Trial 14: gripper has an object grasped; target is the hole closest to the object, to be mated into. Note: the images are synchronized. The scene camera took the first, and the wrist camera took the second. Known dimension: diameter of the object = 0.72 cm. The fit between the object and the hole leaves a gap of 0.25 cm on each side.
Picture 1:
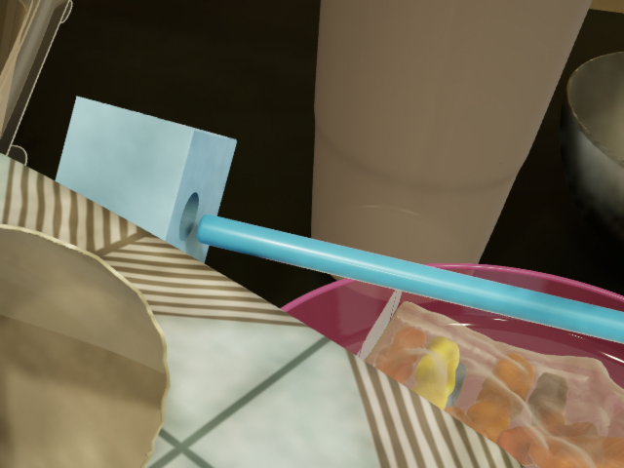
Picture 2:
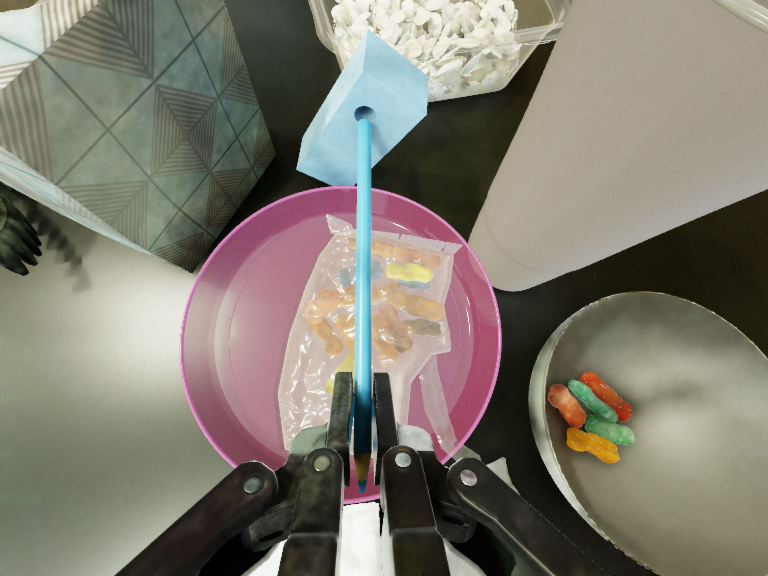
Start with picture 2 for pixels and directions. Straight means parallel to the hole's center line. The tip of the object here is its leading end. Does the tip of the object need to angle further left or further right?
Further right
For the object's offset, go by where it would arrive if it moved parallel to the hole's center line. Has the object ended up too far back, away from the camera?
Yes
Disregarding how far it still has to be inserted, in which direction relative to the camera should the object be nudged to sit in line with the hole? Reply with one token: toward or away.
toward
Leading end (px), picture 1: (199, 227)
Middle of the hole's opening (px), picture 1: (189, 216)
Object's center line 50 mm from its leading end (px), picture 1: (402, 275)
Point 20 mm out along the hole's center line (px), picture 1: (267, 239)
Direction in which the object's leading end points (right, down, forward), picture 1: [-0.97, -0.23, 0.08]
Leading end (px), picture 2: (364, 122)
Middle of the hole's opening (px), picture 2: (365, 115)
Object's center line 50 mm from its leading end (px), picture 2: (364, 201)
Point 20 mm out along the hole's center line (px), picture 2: (361, 145)
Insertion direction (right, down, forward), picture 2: [0.07, -0.95, 0.32]
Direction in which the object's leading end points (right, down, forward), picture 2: [-0.01, -0.95, 0.31]
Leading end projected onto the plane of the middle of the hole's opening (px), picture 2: (365, 118)
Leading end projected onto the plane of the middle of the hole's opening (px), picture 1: (188, 224)
